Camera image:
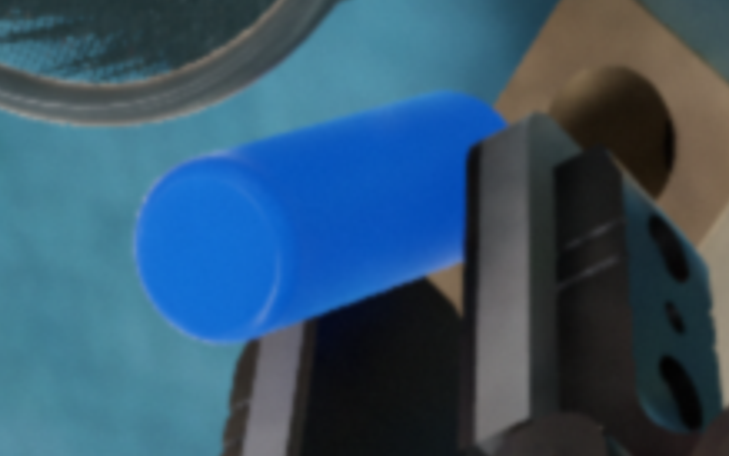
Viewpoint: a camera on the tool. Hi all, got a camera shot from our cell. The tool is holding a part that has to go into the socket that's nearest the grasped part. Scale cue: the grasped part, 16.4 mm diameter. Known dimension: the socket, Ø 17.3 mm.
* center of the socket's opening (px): [607, 144]
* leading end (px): [449, 175]
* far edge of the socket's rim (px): [541, 145]
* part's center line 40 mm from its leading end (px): [221, 248]
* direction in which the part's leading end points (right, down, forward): [0.35, -0.08, 0.93]
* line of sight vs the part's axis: 27 degrees
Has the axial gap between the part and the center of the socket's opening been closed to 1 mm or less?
no
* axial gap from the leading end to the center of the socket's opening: 26.5 mm
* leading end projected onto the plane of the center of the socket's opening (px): [603, 172]
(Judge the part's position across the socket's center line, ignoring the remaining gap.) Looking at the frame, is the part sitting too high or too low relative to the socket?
Too low
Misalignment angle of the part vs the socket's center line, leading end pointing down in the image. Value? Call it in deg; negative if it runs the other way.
-7
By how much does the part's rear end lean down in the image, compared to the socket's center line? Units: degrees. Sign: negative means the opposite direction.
7
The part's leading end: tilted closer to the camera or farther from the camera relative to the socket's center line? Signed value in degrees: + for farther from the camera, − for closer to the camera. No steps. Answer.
13
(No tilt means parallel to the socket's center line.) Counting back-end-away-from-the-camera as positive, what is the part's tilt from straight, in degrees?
-13 degrees
